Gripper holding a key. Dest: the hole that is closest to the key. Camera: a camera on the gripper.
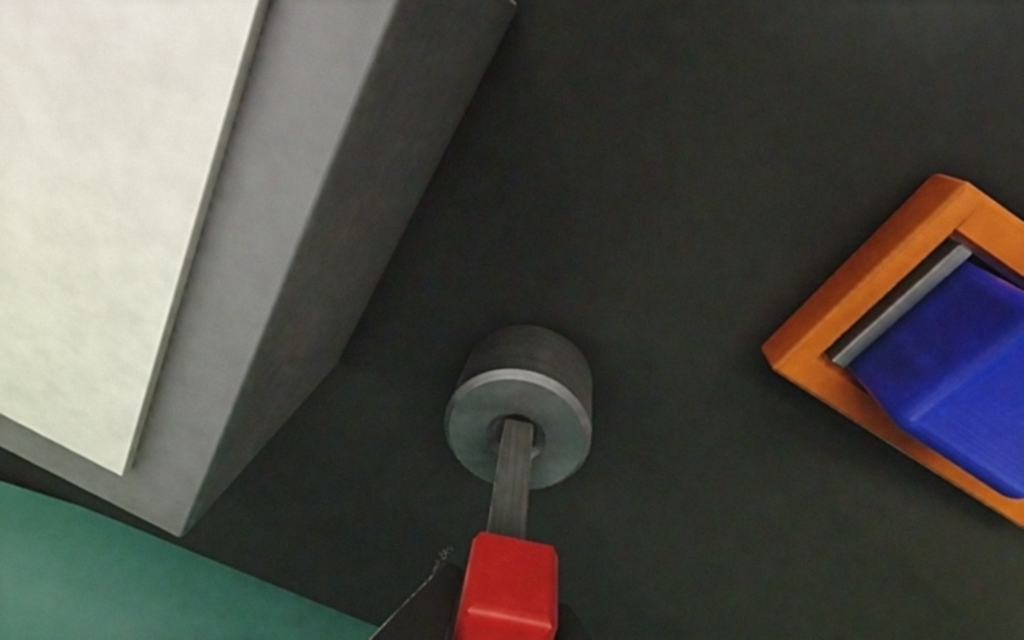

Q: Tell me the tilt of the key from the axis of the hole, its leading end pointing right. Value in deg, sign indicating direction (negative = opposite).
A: -3.4
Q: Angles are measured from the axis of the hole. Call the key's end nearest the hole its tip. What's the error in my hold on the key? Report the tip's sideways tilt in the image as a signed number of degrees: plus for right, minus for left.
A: -3.4°
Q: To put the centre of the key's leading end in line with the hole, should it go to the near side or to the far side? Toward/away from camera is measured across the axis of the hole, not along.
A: Far side
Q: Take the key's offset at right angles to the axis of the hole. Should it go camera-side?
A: No.
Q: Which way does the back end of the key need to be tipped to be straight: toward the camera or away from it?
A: The back end needs to be tipped away from the camera.
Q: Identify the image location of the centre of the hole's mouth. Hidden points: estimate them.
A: [515, 437]
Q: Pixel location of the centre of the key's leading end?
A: [517, 431]
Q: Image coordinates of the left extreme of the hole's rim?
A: [488, 430]
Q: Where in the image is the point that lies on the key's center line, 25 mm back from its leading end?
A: [510, 493]
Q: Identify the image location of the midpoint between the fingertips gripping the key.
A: [498, 610]
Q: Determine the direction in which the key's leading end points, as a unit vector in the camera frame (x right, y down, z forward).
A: [0.08, -0.40, 0.91]
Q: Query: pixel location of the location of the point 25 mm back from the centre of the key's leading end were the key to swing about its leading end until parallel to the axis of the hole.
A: [503, 495]
